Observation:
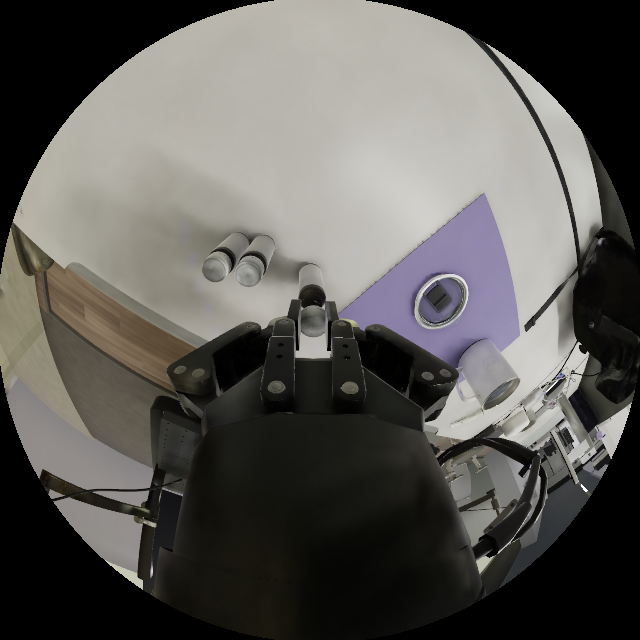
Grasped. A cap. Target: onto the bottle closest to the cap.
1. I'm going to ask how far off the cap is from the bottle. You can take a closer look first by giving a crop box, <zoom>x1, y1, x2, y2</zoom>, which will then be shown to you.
<zoom>270, 250, 370, 350</zoom>
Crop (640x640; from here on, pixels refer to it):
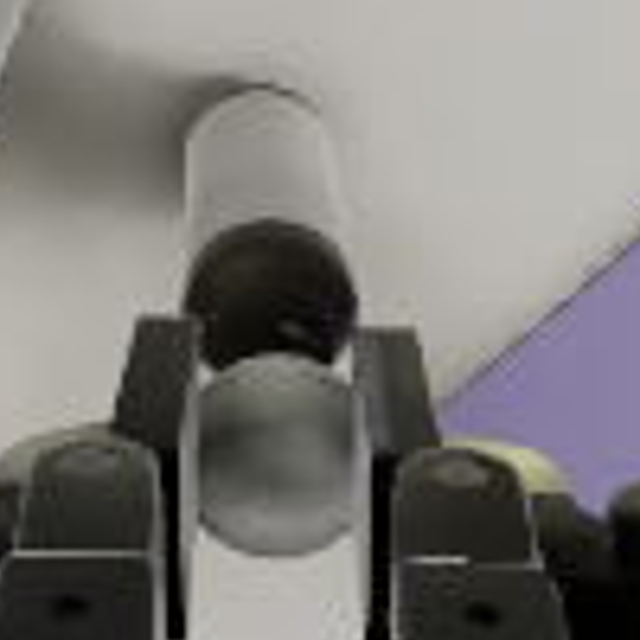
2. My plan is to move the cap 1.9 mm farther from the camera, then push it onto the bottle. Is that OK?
No. That move goes the wrong way. Tilt the cap's back end 3° right and 2° closer to the camera, pivoting on its leading end. Shift the cap 1.9 mm closer to the camera. Then push it straight on.
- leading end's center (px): (278, 425)
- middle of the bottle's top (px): (273, 351)
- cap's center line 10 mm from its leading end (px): (277, 476)
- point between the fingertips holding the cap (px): (278, 401)
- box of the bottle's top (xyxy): [211, 297, 334, 402]
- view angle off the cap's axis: 37°
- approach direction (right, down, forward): [-0.07, -0.58, 0.81]
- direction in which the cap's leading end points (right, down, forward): [-0.01, -0.61, 0.79]
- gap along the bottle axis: 14.3 mm
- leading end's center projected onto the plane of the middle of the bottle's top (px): (273, 363)
